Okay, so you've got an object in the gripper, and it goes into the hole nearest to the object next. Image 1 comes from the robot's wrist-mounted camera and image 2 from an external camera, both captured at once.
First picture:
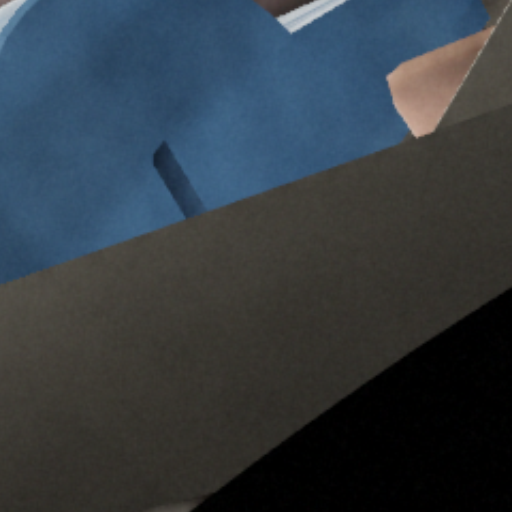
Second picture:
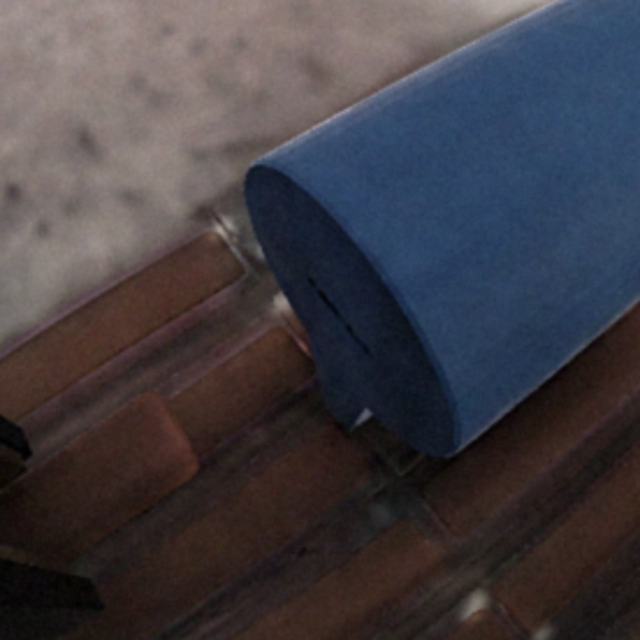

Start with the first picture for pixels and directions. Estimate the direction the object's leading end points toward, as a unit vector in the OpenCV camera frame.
[-0.77, 0.35, 0.54]

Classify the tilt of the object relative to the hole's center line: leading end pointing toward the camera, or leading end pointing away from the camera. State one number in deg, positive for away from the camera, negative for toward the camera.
-9

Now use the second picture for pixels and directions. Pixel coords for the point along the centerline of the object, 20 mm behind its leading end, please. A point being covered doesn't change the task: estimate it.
(40, 515)

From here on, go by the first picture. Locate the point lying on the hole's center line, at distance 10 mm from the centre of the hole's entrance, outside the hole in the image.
(301, 192)

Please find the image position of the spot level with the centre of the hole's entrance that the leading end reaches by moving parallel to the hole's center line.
(187, 237)

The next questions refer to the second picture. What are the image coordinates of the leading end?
(178, 423)

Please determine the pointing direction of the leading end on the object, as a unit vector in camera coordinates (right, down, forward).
[0.82, -0.55, 0.19]

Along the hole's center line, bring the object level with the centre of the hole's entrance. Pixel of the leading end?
(342, 313)

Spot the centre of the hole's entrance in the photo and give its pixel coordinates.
(340, 317)

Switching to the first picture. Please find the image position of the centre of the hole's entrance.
(204, 227)

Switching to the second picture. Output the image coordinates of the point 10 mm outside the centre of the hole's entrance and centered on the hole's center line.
(271, 364)

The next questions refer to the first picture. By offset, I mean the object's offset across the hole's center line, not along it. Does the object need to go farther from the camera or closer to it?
Farther from the camera, by 2.0 mm.

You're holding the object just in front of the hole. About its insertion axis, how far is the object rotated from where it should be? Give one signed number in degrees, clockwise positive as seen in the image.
-12°

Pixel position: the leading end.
(424, 152)
